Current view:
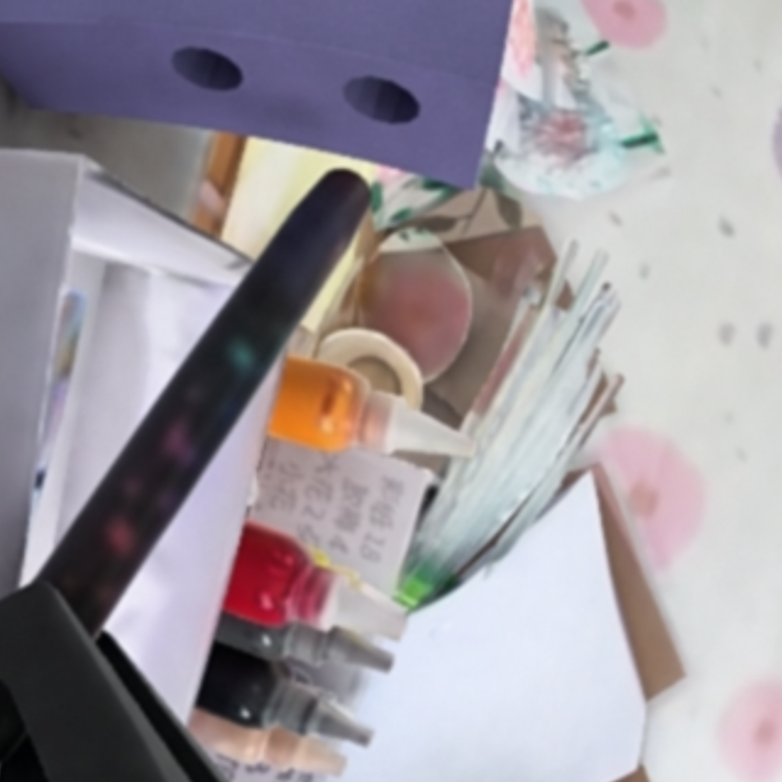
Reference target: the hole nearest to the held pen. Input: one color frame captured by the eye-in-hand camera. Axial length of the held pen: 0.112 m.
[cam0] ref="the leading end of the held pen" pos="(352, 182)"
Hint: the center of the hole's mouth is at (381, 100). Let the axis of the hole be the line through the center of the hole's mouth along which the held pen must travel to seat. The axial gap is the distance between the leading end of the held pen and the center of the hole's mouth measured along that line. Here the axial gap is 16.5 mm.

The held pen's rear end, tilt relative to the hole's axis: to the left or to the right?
Left

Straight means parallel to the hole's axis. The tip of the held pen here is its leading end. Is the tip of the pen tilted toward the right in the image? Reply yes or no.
yes

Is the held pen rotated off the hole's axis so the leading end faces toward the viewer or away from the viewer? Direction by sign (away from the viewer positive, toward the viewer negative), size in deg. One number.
15

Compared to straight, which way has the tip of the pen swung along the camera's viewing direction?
Away from the camera

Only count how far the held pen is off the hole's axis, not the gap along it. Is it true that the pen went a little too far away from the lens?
Yes

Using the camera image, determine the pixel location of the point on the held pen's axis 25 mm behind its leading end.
(287, 276)

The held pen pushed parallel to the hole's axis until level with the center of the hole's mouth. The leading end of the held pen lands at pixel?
(373, 109)
